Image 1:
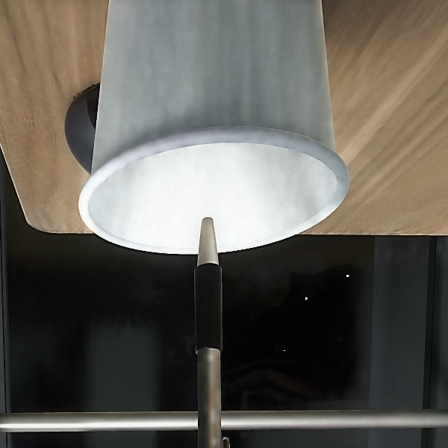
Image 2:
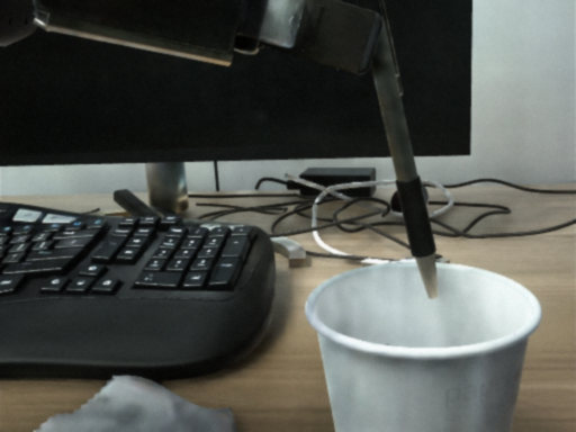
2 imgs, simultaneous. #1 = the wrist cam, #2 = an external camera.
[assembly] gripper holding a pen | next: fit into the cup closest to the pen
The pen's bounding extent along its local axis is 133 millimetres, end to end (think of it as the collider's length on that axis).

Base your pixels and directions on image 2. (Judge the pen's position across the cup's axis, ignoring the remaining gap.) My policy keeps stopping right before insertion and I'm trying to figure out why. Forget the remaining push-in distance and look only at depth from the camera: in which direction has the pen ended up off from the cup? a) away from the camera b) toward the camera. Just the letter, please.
a
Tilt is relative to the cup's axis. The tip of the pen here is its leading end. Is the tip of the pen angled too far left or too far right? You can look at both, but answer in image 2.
Too far right
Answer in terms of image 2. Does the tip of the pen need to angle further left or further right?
Further left
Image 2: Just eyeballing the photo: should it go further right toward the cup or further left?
It should go further left.
